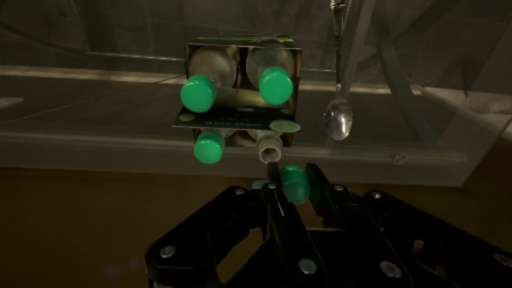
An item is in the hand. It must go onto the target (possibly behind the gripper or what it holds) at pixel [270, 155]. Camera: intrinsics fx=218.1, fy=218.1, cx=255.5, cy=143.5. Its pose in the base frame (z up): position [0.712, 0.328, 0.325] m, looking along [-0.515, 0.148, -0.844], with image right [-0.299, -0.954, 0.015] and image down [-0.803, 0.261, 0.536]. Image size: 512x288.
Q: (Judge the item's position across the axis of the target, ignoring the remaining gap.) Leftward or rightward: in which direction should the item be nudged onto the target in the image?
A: Leftward
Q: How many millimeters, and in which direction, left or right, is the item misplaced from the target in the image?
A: 13.3 mm, right
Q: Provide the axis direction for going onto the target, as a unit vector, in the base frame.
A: [0.00, 0.00, -1.00]
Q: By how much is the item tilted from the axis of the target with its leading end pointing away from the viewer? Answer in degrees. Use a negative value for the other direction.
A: -0.9
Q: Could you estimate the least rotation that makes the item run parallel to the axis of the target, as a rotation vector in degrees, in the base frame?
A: [1, 1, 0]
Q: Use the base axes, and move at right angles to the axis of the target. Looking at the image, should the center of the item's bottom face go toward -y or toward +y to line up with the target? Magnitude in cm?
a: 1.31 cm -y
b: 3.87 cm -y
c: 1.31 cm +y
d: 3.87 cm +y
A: c
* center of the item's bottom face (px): [290, 177]
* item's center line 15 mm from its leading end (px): [293, 192]
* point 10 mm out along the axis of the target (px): [270, 162]
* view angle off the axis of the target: 35.7°
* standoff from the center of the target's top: 3.23 cm
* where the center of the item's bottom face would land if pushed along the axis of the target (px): [284, 153]
